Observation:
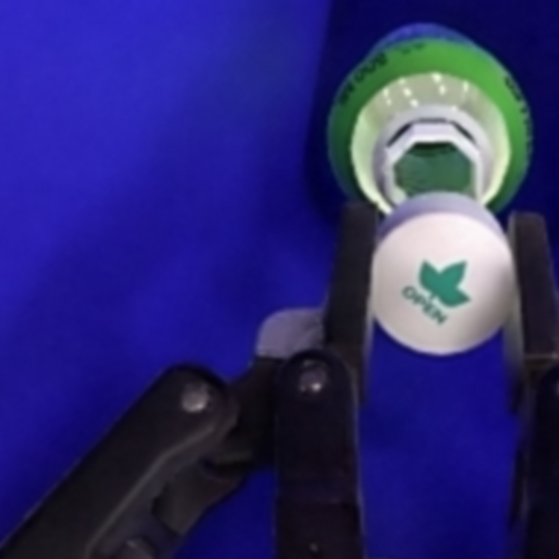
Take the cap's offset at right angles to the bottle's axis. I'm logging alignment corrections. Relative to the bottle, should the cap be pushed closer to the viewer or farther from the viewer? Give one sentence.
It should be pushed closer to the viewer.
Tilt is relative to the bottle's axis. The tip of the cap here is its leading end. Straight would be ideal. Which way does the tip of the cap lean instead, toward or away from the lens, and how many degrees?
Away from the lens, 4.7°
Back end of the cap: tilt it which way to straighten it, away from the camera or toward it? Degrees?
Away from the camera, 4.7°
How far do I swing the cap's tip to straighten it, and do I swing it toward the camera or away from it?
4.7°, toward the camera
